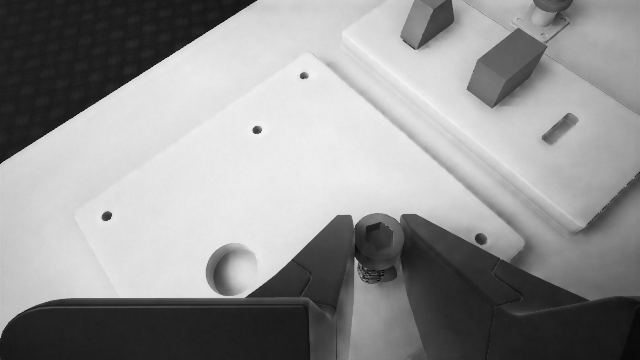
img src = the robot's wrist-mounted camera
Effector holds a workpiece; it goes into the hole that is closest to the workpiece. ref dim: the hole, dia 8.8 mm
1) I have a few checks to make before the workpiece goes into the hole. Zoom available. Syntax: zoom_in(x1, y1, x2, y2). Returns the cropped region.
zoom_in(310, 220, 410, 320)
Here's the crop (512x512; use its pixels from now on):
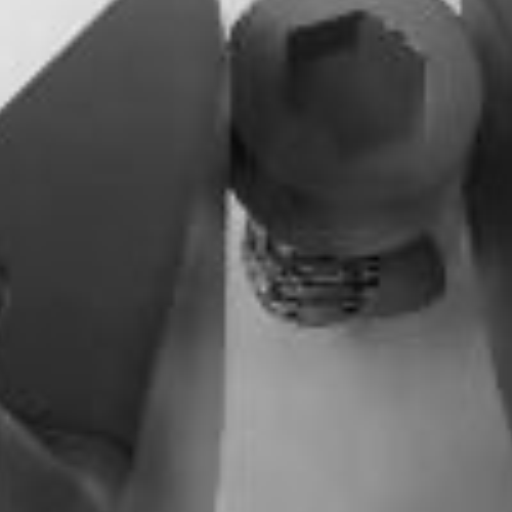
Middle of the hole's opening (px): (385, 242)
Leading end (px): (310, 259)
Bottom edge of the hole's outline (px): (391, 315)
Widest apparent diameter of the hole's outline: 149 px
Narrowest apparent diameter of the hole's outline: 141 px
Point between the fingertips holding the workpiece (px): (330, 67)
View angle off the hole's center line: 14 degrees
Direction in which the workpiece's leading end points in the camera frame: [0.03, 0.51, 0.86]
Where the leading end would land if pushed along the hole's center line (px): (310, 266)

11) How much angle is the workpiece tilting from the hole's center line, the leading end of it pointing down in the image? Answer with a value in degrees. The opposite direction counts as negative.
5

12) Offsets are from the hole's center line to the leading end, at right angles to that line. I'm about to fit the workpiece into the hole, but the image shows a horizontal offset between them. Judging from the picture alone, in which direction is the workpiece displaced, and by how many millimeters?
Left, 4.7 mm.

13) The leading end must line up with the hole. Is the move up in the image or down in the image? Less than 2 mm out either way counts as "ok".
ok

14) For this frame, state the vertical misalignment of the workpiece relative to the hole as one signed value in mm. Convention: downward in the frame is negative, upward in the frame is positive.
-1.4 mm
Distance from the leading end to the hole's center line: 4.9 mm
